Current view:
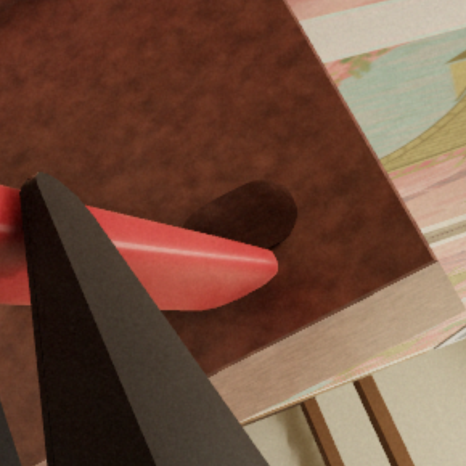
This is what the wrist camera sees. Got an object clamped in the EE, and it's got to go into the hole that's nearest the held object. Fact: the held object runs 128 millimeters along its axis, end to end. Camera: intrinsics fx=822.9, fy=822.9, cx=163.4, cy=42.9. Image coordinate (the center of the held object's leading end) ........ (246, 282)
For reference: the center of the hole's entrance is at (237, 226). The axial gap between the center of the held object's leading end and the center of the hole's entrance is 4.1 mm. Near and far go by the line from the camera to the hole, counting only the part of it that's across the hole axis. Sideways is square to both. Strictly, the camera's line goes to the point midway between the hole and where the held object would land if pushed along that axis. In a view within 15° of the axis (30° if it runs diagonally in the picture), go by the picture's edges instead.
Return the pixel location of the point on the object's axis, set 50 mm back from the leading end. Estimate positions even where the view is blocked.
(70, 258)
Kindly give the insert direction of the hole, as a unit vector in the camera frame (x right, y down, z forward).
[0.38, 0.39, 0.84]
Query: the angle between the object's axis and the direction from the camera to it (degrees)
20 deg
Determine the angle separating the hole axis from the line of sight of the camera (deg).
21 deg
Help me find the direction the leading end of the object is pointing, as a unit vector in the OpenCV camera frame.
[0.42, 0.30, 0.86]
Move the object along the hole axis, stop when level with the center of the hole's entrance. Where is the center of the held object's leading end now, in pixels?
(254, 286)
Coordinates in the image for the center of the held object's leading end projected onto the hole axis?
(229, 221)
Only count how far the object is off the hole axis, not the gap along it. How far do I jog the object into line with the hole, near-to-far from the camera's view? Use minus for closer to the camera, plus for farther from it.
+6.9 mm
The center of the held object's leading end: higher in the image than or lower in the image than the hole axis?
lower
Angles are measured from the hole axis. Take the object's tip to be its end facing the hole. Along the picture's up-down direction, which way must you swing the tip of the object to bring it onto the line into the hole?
Downward
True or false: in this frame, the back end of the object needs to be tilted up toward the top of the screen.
True
